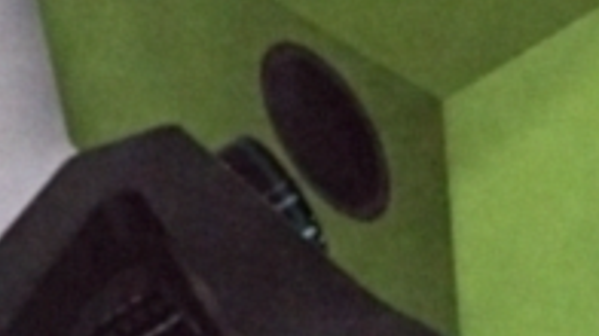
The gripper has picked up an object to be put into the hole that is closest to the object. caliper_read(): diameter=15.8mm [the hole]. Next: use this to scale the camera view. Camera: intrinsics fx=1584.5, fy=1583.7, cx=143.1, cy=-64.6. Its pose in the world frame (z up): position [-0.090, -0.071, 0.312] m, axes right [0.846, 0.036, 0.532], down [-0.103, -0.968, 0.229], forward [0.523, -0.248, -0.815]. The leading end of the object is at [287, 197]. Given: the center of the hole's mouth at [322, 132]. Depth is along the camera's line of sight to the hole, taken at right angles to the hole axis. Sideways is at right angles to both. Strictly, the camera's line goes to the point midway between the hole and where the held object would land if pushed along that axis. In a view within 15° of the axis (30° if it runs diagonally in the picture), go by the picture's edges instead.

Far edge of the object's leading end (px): [271, 205]

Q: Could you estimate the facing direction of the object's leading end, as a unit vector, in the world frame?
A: [0.89, 0.43, 0.14]
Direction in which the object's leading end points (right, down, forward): [0.84, -0.48, 0.24]

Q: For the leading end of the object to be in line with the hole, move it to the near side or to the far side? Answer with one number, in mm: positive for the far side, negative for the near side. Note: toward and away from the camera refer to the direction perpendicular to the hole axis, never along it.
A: +3

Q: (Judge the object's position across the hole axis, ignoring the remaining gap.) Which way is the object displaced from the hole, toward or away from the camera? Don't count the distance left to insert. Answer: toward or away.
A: toward

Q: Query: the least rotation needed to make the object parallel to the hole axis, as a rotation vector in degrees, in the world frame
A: [-3, 8, -8]
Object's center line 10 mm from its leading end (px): [193, 257]

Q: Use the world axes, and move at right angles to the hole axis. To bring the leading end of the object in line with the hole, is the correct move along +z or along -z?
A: -z
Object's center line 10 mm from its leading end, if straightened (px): [197, 252]
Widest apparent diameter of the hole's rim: 171 px
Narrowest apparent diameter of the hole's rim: 77 px

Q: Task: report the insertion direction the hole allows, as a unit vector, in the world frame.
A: [0.95, 0.31, 0.00]
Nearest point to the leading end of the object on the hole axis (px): [253, 172]
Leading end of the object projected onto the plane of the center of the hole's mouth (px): [357, 155]

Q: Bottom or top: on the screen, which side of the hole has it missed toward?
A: bottom

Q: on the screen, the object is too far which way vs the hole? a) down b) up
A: a

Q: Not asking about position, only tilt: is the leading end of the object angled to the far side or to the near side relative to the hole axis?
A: Near side

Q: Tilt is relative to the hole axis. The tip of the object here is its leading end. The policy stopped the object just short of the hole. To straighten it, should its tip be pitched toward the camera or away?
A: Its tip should be pitched away from the camera.
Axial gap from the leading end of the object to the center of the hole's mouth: 8 mm
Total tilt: 11°
